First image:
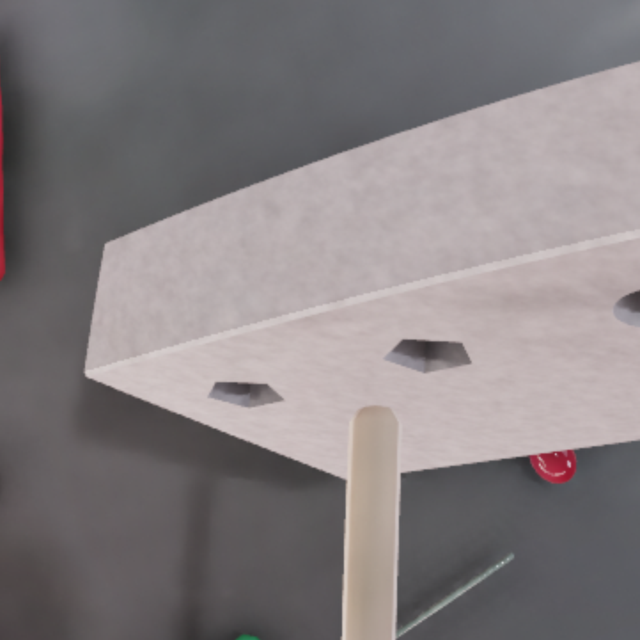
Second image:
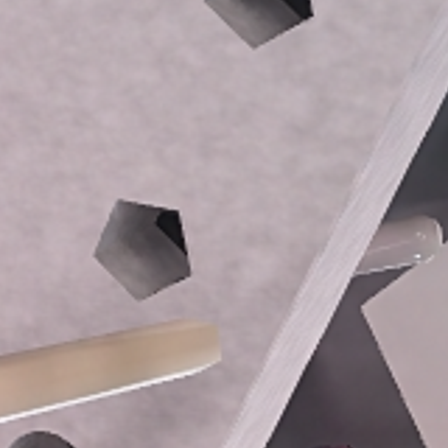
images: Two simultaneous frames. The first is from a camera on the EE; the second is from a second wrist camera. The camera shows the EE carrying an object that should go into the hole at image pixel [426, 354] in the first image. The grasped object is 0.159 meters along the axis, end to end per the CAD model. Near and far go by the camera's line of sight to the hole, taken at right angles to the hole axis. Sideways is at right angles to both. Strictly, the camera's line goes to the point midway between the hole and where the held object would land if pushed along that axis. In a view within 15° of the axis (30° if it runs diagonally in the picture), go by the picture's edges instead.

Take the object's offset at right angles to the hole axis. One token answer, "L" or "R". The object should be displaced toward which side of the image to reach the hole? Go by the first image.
R

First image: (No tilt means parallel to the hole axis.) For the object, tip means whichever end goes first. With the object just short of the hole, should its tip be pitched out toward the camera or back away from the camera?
Back away from the camera

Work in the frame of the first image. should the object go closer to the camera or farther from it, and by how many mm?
farther from the camera, 9 mm
